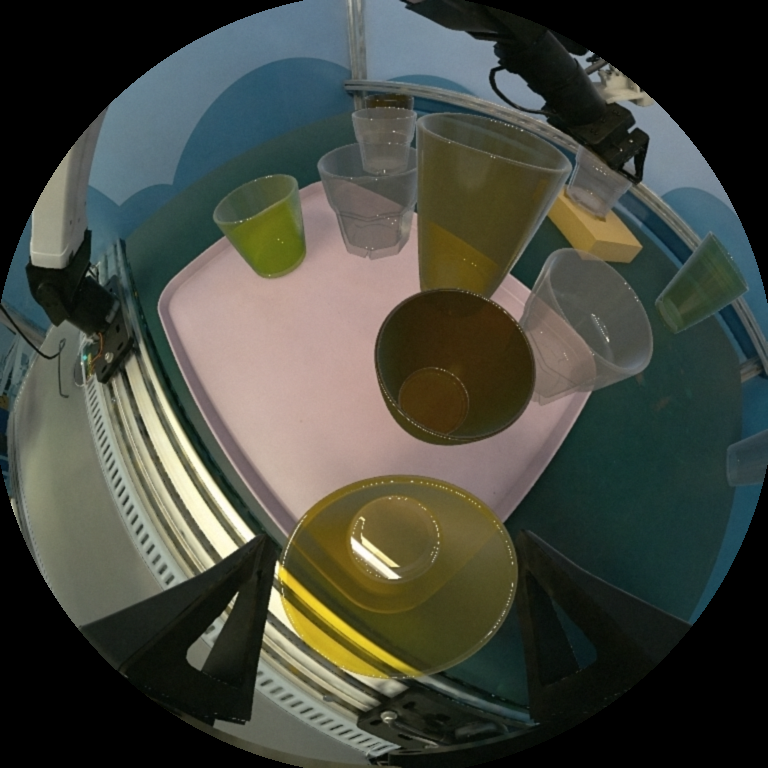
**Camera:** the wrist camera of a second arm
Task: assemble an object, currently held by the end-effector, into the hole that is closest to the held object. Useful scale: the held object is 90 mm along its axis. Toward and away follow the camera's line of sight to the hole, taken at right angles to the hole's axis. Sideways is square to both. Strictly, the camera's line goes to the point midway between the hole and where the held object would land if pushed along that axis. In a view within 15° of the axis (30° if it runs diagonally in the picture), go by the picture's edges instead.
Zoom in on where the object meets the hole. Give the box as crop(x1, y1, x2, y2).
crop(530, 150, 630, 250)
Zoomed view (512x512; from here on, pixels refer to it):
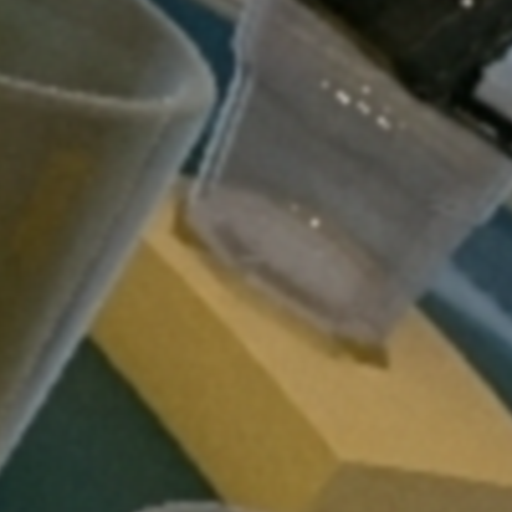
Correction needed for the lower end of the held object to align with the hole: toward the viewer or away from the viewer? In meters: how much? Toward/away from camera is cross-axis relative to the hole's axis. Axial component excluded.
Unclear from this view: somewhere between 0.0170 m toward and 0.0030 m away. I'd look again from closer, or from another side.
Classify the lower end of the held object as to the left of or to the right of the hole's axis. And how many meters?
left, 0.0011 m
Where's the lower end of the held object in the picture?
(285, 267)
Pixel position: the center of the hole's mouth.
(283, 280)
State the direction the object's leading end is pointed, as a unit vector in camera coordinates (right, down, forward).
[0.00, 0.34, 0.94]
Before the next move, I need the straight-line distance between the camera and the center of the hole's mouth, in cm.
43.6 cm
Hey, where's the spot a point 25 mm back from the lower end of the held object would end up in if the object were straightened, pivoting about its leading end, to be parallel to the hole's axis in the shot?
(322, 200)
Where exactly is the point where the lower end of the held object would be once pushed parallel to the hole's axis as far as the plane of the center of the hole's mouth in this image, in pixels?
(281, 274)
